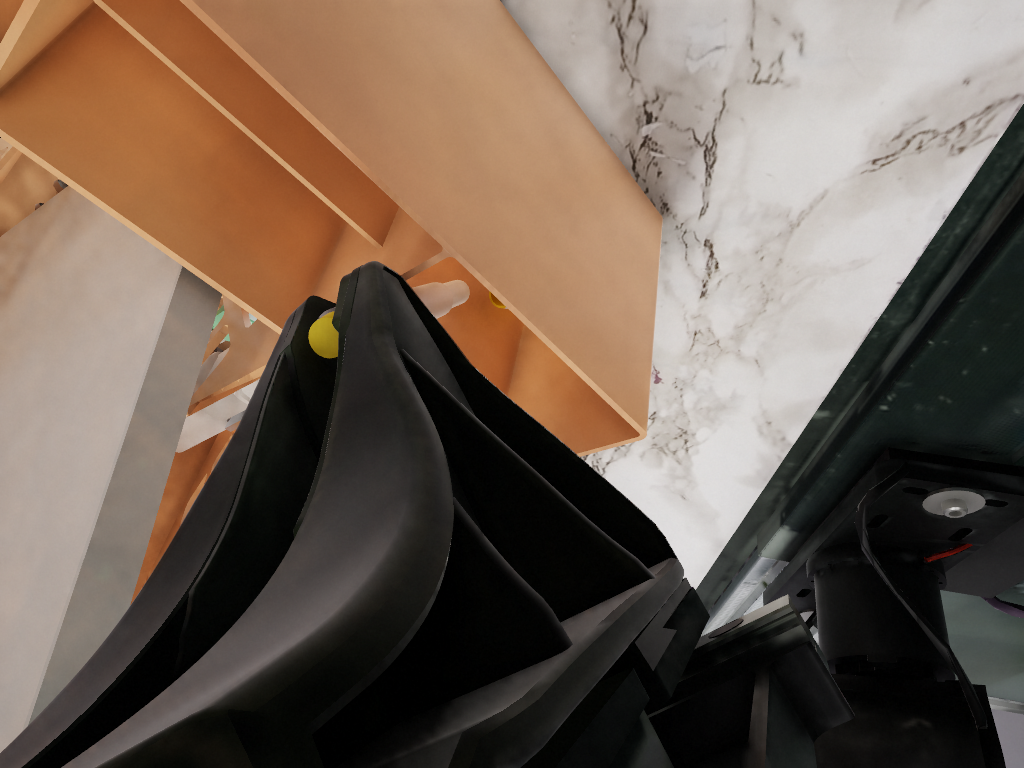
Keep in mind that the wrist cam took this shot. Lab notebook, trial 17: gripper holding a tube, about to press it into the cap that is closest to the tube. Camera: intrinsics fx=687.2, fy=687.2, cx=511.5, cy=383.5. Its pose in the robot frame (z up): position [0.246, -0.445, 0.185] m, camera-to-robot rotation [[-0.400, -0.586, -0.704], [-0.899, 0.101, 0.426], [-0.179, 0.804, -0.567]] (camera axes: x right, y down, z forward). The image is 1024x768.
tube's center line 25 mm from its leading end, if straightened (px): (414, 291)

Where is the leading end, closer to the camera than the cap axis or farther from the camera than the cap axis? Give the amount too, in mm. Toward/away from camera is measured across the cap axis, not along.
3 mm farther
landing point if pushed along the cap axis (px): (493, 292)

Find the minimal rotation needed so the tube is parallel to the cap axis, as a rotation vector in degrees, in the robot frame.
[-10, 7, 11]

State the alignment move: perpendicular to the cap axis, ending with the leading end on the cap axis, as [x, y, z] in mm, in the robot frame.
[-0.7, -3.1, 0.8]
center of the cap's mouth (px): (501, 293)

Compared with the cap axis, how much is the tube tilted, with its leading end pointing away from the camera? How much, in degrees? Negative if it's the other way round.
16

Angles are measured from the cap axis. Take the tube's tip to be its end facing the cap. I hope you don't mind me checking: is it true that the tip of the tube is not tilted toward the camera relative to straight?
Yes

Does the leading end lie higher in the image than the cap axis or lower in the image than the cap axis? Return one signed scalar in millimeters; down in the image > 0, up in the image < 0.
-1
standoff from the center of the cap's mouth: 25 mm

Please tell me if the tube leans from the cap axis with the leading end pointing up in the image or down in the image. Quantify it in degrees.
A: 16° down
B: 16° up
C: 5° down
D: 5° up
D
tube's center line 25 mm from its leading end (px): (437, 299)
